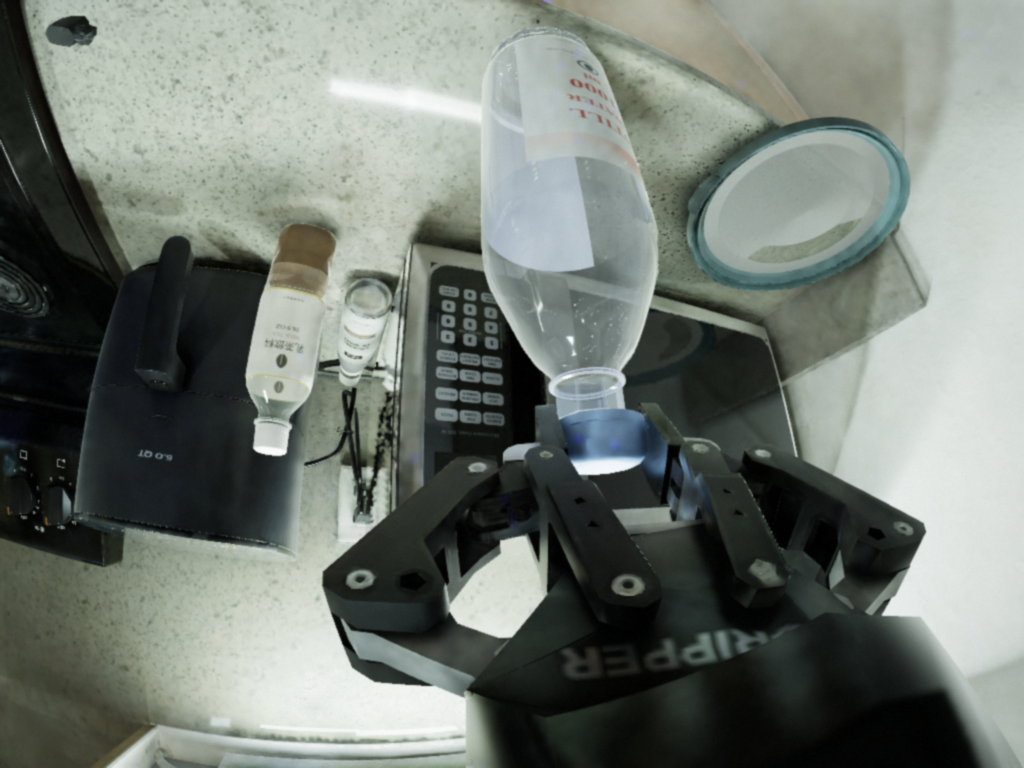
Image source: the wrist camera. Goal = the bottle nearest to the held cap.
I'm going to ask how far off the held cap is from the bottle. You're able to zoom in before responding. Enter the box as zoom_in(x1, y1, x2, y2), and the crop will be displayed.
zoom_in(550, 360, 690, 500)
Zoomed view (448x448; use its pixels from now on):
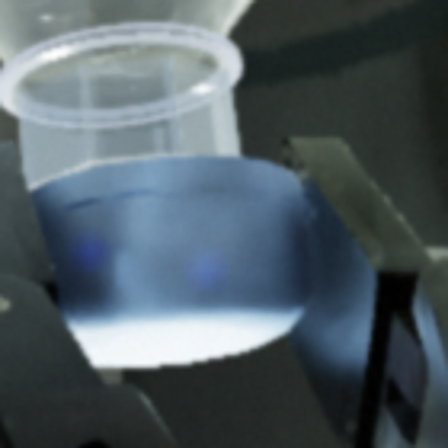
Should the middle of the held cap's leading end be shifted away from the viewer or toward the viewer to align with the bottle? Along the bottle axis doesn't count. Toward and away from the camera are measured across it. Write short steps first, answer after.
Leading end at (156, 200), bottle at (133, 192)
Gap along the axis ≈ 4.4 mm
Pushed straight on, it lands at (152, 163)
Its miss has a component of 26.5 px toward the viewer
Scale that way ≈ 2.67 px/mm
Offset = 26.5 / 2.67 = 9.9 mm
So: away
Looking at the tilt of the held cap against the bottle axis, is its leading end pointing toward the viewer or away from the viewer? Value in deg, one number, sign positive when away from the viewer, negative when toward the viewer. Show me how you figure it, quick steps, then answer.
If it were straight, the held cap would be seen about 73° from end-on
It's seen about 73° from end-on
Its back end leans 73 - 73 = 0°
So: 0
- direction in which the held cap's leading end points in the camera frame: [-0.02, -0.92, 0.39]
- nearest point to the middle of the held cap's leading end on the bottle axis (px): (136, 227)
